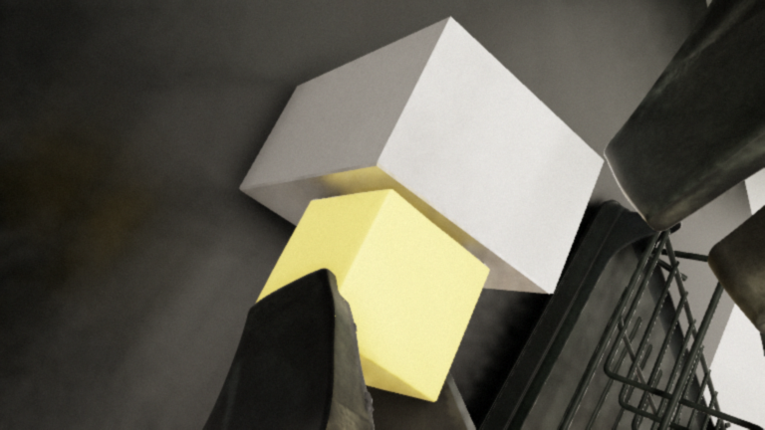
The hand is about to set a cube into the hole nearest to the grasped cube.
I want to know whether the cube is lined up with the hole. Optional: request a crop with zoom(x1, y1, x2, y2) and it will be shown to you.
zoom(180, 20, 520, 360)
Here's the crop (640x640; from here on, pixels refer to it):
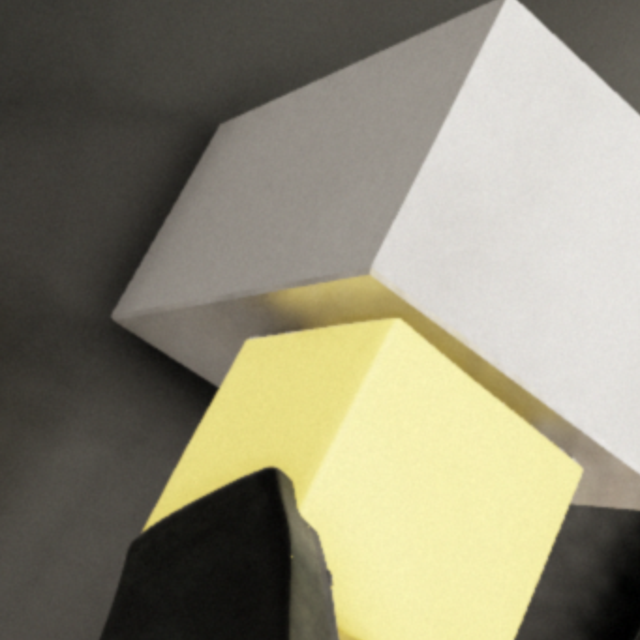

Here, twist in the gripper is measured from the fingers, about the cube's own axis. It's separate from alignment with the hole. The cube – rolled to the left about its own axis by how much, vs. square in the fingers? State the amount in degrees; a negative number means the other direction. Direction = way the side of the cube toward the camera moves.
+10

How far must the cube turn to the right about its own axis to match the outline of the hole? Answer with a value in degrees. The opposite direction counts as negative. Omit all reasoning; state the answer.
-3

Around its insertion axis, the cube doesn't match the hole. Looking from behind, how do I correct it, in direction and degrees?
Counter-clockwise by 3°

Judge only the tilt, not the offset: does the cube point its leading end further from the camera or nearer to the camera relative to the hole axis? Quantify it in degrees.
further, 4°

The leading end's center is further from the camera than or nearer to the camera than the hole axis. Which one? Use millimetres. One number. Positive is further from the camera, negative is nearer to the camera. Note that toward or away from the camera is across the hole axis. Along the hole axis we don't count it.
-13.5

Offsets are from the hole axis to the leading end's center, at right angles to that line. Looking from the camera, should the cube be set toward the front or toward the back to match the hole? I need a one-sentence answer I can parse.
It should be set toward the back.

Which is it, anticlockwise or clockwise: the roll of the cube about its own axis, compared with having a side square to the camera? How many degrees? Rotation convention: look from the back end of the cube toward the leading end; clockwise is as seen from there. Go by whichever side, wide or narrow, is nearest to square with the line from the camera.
clockwise, 33°

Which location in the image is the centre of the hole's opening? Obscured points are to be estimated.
(408, 398)

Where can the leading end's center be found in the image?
(411, 399)

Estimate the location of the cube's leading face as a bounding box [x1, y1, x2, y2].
[245, 312, 589, 468]

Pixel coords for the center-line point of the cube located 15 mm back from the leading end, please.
(363, 500)

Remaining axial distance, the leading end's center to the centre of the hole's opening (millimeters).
4.1 mm

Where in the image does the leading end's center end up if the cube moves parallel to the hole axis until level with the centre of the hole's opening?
(424, 372)

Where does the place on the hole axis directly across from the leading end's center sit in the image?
(396, 423)
